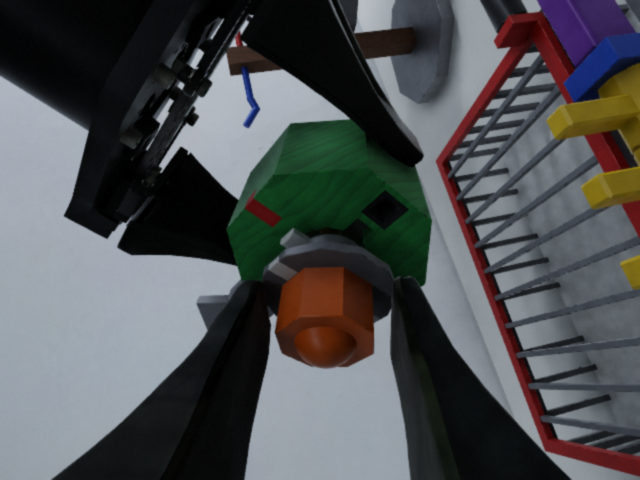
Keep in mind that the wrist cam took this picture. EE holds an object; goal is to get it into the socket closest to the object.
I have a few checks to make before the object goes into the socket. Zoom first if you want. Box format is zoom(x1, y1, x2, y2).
zoom(190, 160, 420, 390)
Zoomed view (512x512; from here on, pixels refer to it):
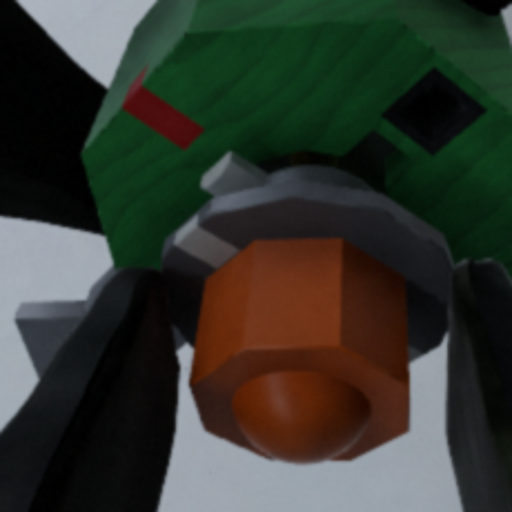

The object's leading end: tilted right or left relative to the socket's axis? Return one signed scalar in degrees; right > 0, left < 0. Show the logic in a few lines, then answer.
Leading end at (312, 216)
30 mm back along its center line: (302, 395)
If it were straight, that would be at (305, 377)
The difference has a component of 1.8 px left
At about 8.26 px/mm, that's 1.8 / 8.26 = 0.2 mm
Its rear end leans asin(0.2 / 30) = 0° that way
=> 0

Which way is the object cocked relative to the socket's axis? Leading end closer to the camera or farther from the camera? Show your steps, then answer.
Leading end at (312, 216)
30 mm back along its center line: (302, 395)
If it were straight, that would be at (305, 377)
The difference has a component of 19.6 px farther from the camera
At about 5.33 px/mm, that's 19.6 / 5.33 = 3.7 mm
Its rear end leans asin(3.7 / 30) = 7° that way, so its leading end points closer to the camera
=> closer

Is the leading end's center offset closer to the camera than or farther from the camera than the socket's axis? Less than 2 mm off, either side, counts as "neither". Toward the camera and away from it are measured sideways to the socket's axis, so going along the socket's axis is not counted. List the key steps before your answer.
Leading end at (312, 216), socket at (311, 218)
Gap along the axis ≈ 3.5 mm
Pushed straight in, it lands at (313, 201)
Its miss has a component of 16.7 px closer to the camera
Scale that way ≈ 5.07 px/mm
Offset = 16.7 / 5.07 = 3.3 mm
=> closer

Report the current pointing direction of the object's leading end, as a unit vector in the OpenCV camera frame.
[0.06, -0.70, 0.71]

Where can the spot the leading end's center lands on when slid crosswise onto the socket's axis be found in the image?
(310, 233)

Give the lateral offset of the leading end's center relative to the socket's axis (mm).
3.3
